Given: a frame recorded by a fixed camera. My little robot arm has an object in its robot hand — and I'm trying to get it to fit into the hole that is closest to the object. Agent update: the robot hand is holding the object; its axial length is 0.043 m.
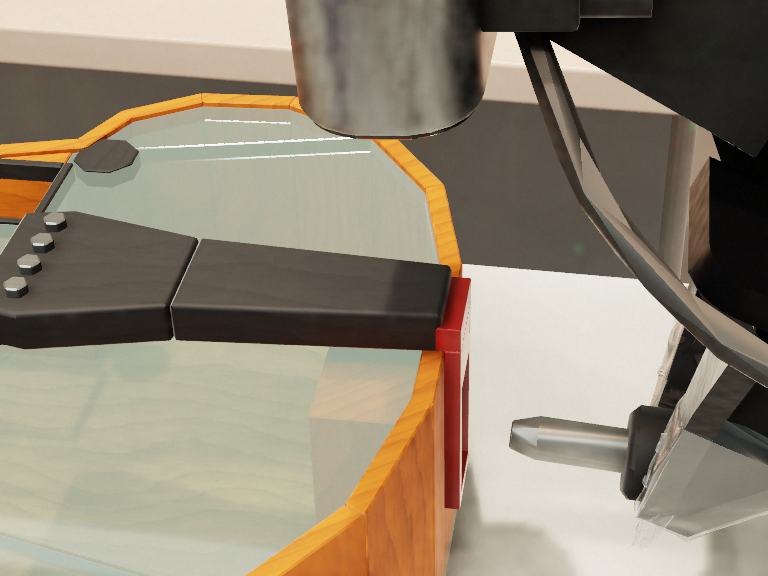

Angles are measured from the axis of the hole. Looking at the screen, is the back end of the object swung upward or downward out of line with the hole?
downward
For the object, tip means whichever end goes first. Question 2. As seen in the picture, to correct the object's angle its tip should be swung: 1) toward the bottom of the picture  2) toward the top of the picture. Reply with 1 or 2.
1
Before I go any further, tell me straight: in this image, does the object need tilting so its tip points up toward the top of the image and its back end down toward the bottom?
No
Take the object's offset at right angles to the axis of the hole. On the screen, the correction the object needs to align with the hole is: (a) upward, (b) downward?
(a) upward
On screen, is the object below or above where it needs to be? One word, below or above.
below
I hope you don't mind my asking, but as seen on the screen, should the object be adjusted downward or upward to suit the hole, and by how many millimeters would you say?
Upward, 2 mm
